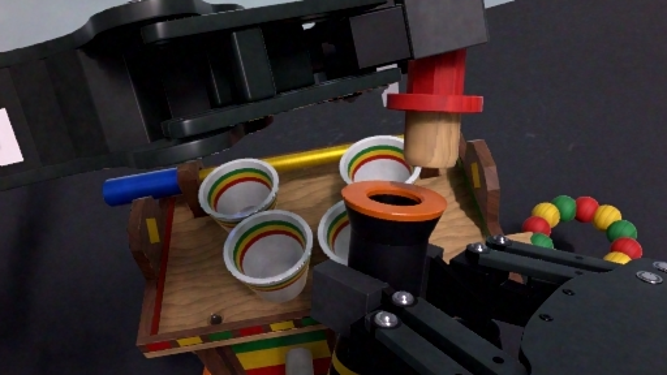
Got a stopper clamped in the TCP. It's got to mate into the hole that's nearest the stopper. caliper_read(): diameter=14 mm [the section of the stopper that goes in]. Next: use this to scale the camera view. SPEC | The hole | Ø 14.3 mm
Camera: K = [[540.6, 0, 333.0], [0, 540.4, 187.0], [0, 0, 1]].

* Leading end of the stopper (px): (429, 165)
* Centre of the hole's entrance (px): (394, 195)
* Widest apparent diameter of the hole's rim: 56 px
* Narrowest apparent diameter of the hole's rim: 17 px
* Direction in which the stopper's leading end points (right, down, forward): [-0.04, 0.98, 0.17]
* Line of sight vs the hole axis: 72°
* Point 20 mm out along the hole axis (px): (403, 120)
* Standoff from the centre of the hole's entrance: 0.0089 m
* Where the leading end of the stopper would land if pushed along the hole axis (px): (424, 197)
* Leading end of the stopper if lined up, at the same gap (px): (398, 162)
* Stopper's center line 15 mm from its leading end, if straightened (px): (437, 107)

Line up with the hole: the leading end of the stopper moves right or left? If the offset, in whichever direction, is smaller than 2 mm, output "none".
Left

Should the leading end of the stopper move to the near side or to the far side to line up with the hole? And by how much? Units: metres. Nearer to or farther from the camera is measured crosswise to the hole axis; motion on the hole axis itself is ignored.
0.0017 m to the near side

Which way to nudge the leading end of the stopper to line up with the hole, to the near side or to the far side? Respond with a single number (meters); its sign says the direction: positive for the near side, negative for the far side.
0.0017

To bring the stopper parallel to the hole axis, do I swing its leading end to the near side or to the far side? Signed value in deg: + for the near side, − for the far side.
-7

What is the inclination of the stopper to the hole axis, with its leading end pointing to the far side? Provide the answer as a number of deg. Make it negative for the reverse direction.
-7

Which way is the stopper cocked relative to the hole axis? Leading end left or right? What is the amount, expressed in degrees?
4° right

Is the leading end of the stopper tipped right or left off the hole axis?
Right
